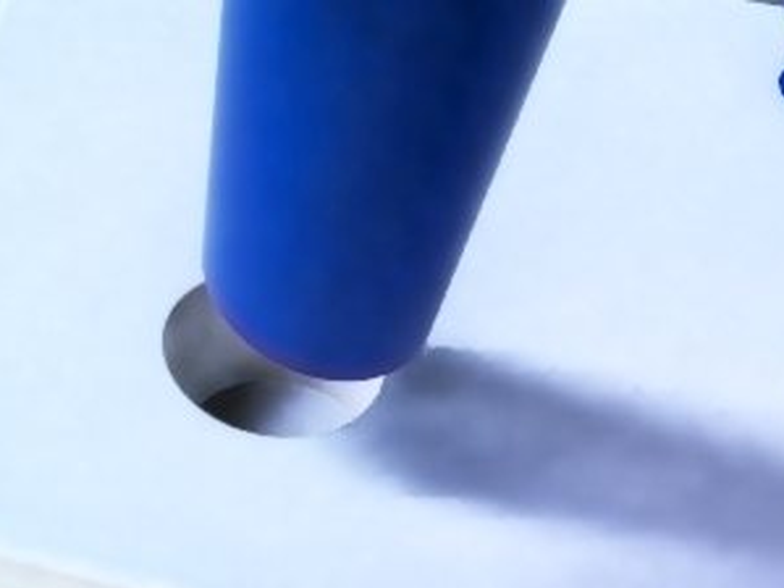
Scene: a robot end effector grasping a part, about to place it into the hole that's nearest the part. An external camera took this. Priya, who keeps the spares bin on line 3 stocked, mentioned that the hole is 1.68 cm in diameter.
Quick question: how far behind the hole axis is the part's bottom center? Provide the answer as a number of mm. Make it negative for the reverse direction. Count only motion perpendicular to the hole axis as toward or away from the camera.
-4.5

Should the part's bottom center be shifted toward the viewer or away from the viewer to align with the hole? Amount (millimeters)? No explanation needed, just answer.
Away, 4.5 mm

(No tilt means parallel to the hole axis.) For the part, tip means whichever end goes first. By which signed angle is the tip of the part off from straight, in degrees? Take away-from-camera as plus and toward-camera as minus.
+8°

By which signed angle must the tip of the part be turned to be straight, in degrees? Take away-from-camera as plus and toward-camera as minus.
-8°

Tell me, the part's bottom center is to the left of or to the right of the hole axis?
Right

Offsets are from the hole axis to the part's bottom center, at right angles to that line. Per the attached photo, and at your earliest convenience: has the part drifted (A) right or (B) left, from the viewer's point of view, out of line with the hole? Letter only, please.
A

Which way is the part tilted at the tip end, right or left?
Left

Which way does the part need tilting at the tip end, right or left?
Right
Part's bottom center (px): [322, 283]
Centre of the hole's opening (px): [276, 350]
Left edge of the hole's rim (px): [162, 338]
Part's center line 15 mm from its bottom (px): [359, 130]
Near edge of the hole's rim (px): [276, 436]
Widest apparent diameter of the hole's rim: 222 px
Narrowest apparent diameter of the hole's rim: 162 px
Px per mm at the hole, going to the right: 13.1
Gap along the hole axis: 12.6 mm
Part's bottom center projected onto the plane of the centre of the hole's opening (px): [320, 399]
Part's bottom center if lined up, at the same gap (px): [272, 228]
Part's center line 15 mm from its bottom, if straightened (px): [325, 94]
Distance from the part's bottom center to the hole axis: 5.6 mm
